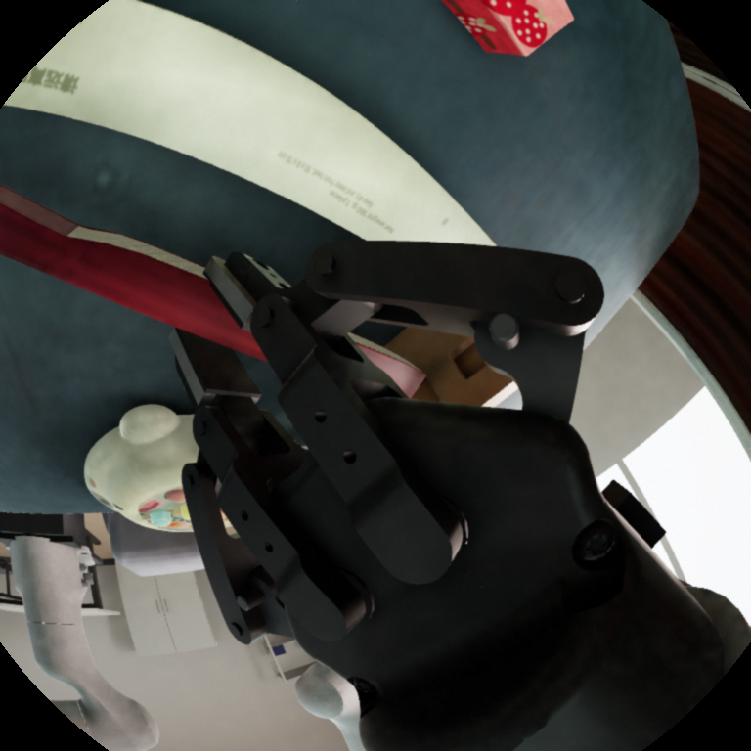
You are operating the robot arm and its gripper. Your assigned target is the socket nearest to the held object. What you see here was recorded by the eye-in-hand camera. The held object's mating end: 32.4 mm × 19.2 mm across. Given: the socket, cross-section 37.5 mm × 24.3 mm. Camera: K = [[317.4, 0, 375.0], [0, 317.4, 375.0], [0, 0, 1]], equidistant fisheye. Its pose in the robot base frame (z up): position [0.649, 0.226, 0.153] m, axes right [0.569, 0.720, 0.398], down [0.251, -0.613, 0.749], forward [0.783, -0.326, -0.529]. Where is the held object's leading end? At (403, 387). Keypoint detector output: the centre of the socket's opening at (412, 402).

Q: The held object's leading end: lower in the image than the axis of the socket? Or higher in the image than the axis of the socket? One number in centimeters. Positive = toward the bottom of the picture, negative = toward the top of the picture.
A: -0.76

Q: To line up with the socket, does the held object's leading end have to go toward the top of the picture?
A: no

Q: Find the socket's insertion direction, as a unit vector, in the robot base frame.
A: [1.00, 0.00, 0.00]

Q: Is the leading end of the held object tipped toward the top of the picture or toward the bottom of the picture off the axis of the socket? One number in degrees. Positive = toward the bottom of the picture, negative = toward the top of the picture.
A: -0.5

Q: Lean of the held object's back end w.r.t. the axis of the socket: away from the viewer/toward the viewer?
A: toward

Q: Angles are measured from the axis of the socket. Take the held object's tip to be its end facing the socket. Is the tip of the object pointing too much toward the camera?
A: No

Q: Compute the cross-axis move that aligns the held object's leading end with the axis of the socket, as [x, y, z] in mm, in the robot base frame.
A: [0.0, -6.8, 3.5]

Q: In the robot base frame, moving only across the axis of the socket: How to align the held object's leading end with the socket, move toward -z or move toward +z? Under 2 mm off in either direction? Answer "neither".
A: +z

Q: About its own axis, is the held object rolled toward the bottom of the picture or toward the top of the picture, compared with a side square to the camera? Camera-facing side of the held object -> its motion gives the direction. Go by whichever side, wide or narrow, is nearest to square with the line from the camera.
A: down

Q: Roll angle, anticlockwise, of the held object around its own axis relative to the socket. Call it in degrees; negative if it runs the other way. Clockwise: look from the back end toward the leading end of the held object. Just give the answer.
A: 17.7

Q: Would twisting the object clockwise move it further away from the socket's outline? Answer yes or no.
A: No

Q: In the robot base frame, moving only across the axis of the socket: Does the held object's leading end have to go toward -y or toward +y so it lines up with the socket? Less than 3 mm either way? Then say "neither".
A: -y
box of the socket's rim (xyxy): [386, 374, 440, 430]
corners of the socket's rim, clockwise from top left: (386, 404), (424, 374), (440, 400), (400, 430)
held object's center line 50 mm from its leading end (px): (360, 368)
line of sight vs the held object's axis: 31.3 degrees
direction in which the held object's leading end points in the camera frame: [0.55, 0.23, 0.80]
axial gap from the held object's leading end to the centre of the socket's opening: 1.99 cm
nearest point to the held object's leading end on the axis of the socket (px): (398, 397)
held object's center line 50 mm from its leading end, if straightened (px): (358, 367)
